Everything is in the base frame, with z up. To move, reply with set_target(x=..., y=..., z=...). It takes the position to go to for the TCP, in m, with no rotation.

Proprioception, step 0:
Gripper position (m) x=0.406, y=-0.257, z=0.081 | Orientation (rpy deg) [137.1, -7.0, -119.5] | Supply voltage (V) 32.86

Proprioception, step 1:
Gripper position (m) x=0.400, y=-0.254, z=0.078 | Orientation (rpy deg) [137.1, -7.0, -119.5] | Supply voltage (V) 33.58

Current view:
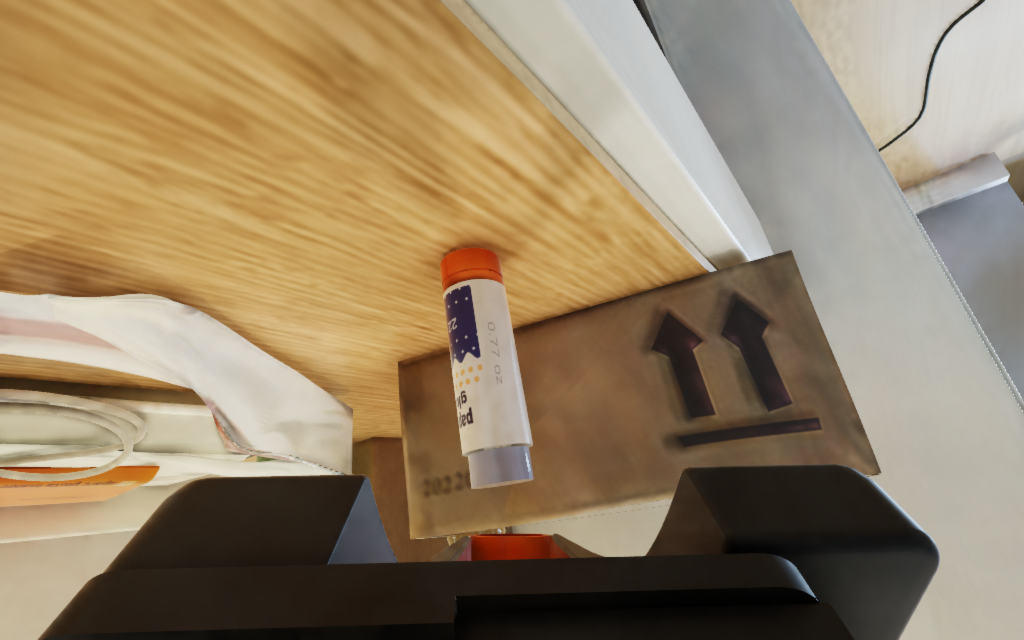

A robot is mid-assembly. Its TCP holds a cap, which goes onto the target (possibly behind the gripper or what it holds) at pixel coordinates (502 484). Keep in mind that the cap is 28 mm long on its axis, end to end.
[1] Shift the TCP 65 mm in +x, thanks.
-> set_target(x=0.465, y=-0.254, z=0.078)
